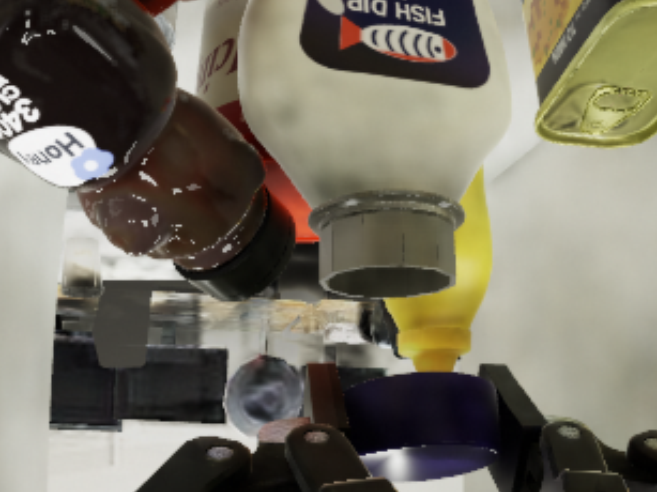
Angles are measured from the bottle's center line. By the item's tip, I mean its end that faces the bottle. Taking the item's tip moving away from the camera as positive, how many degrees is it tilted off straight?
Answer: 15°

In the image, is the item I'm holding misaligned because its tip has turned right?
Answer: No

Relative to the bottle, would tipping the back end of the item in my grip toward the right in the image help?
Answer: No

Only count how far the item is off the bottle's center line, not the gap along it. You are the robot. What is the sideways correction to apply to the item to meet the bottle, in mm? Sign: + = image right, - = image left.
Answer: -5.9 mm

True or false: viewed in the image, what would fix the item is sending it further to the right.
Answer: False

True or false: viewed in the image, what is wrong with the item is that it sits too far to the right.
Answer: True
